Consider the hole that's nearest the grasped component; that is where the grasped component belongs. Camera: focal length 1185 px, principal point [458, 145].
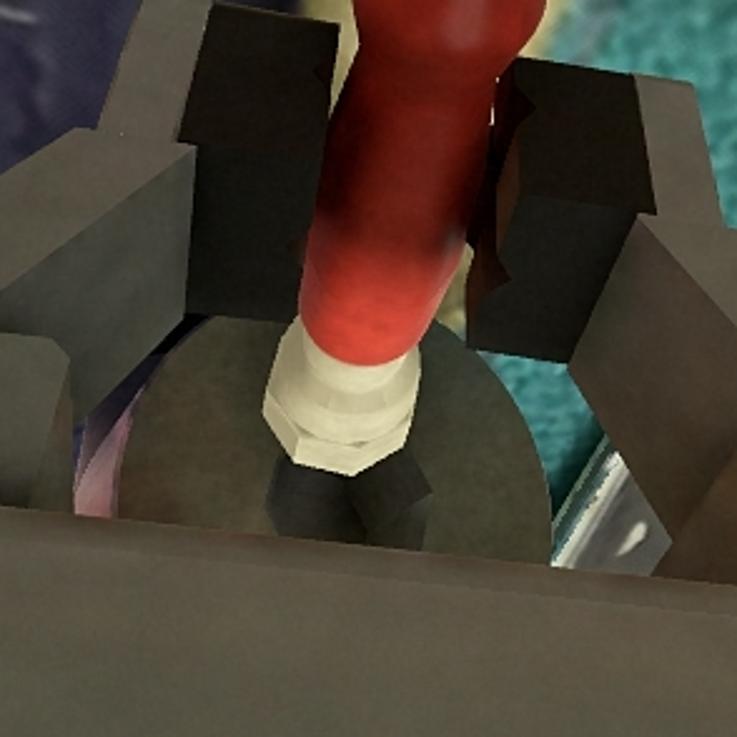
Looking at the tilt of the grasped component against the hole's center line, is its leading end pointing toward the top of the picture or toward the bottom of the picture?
down

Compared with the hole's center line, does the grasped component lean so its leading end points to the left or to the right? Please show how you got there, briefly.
Leading end at [338, 407]
50 mm back along its center line: [422, 84]
If it were straight, that would be at [583, 194]
The difference has a component of 151.1 px to the left
At about 12.53 px/mm, that's 151.1 / 12.53 = 12.1 mm
Its back end leans asin(12.1 / 50) = 14° that way, so its leading end points to the right
So: right

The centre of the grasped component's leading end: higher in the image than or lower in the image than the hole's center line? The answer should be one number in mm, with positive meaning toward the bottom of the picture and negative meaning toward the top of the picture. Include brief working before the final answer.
Leading end at [338, 407], hole at [351, 498]
Gap along the axis ≈ 3.9 mm
Pushed straight in, it lands at [325, 418]
Its miss has a component of 76.1 px toward the top of the picture
Scale that way ≈ 9.32 px/mm
Offset = 76.1 / 9.32 = 8.2 mm
So: -8.2

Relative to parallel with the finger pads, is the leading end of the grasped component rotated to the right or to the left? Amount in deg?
0°

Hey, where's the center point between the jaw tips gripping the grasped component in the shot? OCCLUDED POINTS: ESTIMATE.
[409, 89]

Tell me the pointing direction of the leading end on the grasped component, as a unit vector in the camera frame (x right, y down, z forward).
[-0.20, 0.64, 0.74]

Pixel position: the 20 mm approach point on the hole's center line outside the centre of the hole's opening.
[431, 444]

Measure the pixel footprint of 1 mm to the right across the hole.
9.0

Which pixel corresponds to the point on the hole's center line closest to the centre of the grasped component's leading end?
[365, 489]

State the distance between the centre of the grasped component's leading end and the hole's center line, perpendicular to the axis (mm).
8.9 mm
